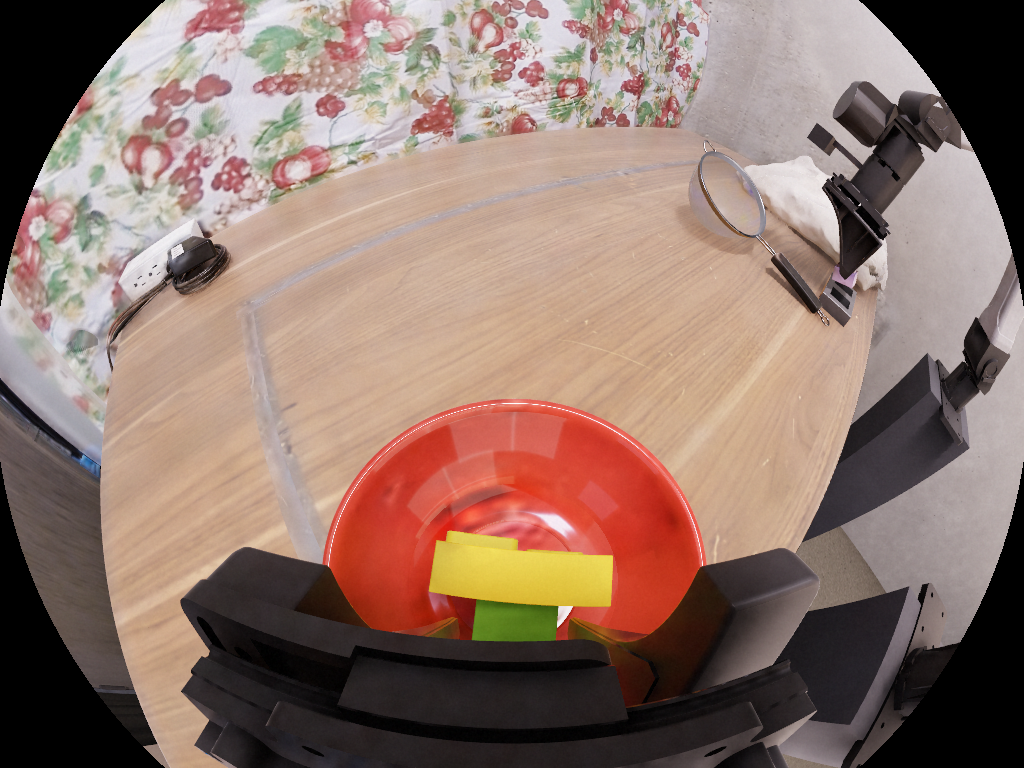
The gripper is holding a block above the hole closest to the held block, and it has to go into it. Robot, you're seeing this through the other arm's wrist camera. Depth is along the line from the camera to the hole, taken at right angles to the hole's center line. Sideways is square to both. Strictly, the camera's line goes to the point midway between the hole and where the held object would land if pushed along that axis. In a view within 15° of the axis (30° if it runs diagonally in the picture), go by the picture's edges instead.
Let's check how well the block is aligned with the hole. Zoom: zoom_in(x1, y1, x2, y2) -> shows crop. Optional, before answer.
zoom_in(780, 250, 880, 350)
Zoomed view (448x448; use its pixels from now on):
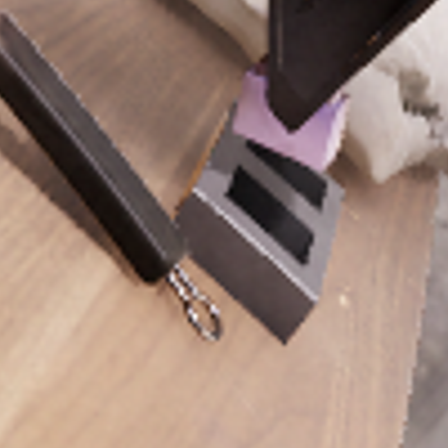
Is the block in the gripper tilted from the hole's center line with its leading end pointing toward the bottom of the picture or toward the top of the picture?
Down
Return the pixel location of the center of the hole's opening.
(271, 214)
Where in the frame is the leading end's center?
(285, 142)
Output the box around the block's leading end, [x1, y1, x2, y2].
[231, 113, 337, 172]
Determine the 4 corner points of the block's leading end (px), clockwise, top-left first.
(231, 131), (251, 113), (337, 153), (321, 172)
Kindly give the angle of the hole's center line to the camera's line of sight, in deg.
71°
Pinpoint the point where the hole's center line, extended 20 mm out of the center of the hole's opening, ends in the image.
(304, 167)
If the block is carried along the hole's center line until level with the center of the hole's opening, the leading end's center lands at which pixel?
(253, 188)
